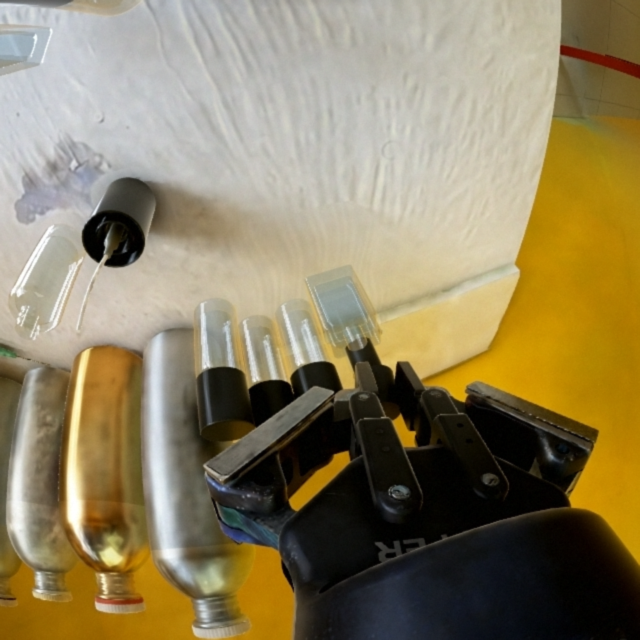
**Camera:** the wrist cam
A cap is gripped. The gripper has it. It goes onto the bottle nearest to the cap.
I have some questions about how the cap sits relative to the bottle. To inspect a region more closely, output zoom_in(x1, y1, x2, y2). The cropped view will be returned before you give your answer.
zoom_in(320, 300, 440, 420)
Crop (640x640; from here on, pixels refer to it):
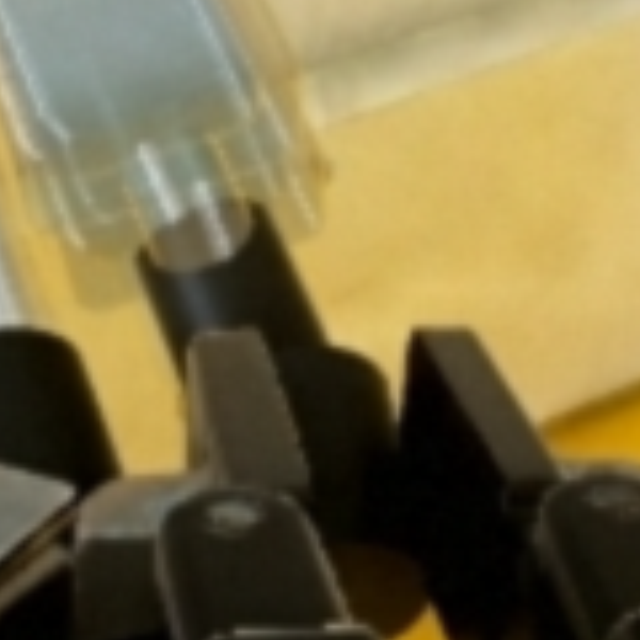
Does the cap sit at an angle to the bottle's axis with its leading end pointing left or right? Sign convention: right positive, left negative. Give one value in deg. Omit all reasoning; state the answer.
10
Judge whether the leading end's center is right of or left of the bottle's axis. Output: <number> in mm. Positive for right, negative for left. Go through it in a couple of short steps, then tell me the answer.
Leading end at (306, 408), bottle at (202, 239)
Gap along the axis ≈ 23.3 mm
Pushed straight on, it lands at (233, 242)
Its miss has a component of 26.9 px right
Scale that way ≈ 8.6 px/mm
Offset = 26.9 / 8.6 = 3.1 mm
Final answer: 3.1
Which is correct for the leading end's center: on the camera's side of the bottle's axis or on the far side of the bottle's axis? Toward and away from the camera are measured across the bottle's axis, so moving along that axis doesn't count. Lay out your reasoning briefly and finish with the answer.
Leading end at (306, 408), bottle at (202, 239)
Gap along the axis ≈ 23.3 mm
Pushed straight on, it lands at (233, 242)
Its miss has a component of 14.9 px away from the camera
Scale that way ≈ 4.41 px/mm
Offset = 14.9 / 4.41 = 3.4 mm
Final answer: Far side
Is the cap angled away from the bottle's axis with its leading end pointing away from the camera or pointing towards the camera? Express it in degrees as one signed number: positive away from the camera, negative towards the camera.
19
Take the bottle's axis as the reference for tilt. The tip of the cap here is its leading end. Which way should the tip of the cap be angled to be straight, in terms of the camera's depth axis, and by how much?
Toward the camera, 19°
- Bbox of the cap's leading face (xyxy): [219, 344, 391, 466]
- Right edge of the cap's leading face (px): (389, 382)
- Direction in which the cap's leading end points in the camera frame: [0.00, -0.58, 0.81]
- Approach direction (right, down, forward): [-0.27, -0.74, 0.61]
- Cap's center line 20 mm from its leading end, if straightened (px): (373, 565)
